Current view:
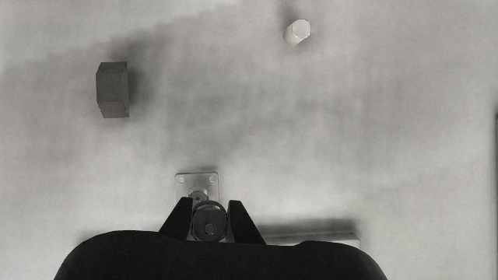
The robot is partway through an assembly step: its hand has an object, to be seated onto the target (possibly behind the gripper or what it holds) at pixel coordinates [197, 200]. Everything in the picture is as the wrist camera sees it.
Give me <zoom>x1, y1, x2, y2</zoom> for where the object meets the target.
<zoom>160, 170, 260, 270</zoom>
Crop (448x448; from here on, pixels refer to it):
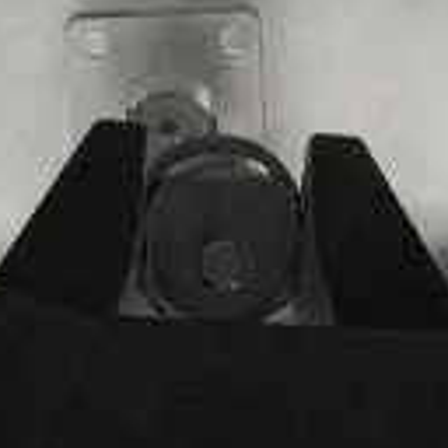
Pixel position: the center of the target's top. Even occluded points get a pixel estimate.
x=168, y=136
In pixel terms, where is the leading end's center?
x=215, y=220
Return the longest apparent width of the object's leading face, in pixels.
179 px
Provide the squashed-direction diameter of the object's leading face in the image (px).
175 px
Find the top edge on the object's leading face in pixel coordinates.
x=215, y=132
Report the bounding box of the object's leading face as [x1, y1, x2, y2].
[126, 132, 303, 309]
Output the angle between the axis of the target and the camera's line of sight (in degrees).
9°
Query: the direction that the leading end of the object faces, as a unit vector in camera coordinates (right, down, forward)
[-0.10, 0.00, 0.99]
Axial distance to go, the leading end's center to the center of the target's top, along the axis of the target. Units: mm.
Unclear from nearly end-on: about 0 to 20 mm. A look from the side would help.
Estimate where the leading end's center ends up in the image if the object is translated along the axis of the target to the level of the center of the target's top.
x=213, y=209
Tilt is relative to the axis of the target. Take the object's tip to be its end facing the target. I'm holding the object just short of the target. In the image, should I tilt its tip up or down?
Up
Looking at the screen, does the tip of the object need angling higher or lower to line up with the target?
Higher
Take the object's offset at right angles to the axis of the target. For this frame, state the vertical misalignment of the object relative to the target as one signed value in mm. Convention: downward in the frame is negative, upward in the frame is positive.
-6.3 mm
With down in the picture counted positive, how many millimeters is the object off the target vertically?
6.3 mm
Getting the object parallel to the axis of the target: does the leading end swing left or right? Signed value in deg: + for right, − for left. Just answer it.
-1
